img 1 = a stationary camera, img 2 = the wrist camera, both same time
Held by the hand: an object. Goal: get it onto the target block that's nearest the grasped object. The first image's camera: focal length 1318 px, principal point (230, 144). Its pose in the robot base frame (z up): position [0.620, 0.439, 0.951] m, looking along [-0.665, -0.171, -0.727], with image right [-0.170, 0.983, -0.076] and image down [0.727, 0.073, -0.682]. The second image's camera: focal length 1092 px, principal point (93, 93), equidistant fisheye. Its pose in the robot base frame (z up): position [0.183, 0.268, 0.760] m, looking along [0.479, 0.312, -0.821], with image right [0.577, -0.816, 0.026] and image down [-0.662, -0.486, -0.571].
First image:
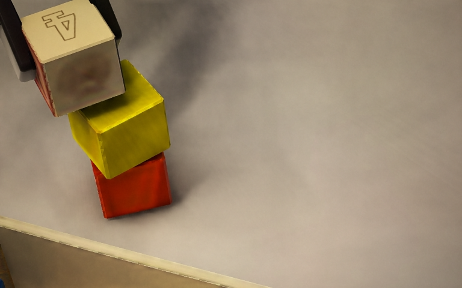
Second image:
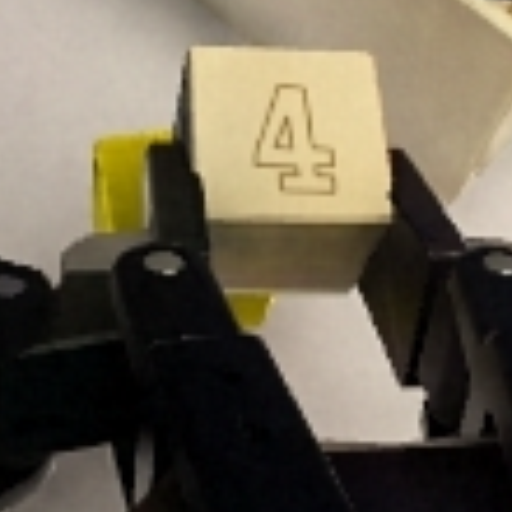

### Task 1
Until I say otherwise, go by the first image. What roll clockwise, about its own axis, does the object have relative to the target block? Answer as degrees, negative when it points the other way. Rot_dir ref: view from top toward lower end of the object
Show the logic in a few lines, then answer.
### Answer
Across its lower end, its midline runs from (42, 96) to (113, 71)
Matched to the target block, that would run from (45, 100) to (111, 67)
So it's rolled about 9° clockwise
Final answer: 9
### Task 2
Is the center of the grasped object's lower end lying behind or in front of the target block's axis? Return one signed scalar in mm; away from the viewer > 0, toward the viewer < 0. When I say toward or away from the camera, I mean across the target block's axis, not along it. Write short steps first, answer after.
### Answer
The first image: lower end at (78, 83), target block at (112, 94)
The second image: lower end at (259, 215), target block at (190, 199)
Let g be the gap along the axis, d the offset away from the first image's camera, and s the offset to the right in the first image
s ≈ -12.1 mm
In the first image it looks 6.4 mm out along the axis: 0.72 g + 0.69 d + 0.01 s = 6.4
In the second image it looks -0.4 mm out along the axis: 0.5 g - 0.87 d = -0.4
Solving: g = 5.6 mm, d = 3.7 mm
Final answer: 3.7
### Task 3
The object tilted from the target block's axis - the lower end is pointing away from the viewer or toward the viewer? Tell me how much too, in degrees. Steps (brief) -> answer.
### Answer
If it were straight, the object would be seen about 47° from end-on
It's seen about 49° from end-on
Its top leans 49 - 47 = 2° away from the viewer, so its lower end points toward the viewer
Final answer: Toward, 2 deg
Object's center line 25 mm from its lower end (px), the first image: (66, 34)
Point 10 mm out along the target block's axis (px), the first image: (108, 75)
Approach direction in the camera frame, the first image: [0.08, 0.68, 0.73]
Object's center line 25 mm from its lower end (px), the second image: (285, 141)
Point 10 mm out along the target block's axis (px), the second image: (196, 169)
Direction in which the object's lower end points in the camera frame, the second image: [-0.03, 0.54, 0.84]
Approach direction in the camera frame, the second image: [-0.03, 0.57, 0.82]
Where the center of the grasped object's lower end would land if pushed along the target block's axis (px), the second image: (254, 231)
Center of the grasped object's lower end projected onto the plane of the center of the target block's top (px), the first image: (80, 94)
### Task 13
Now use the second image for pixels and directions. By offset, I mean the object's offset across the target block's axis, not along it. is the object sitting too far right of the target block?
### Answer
yes
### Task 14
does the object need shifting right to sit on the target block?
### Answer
no
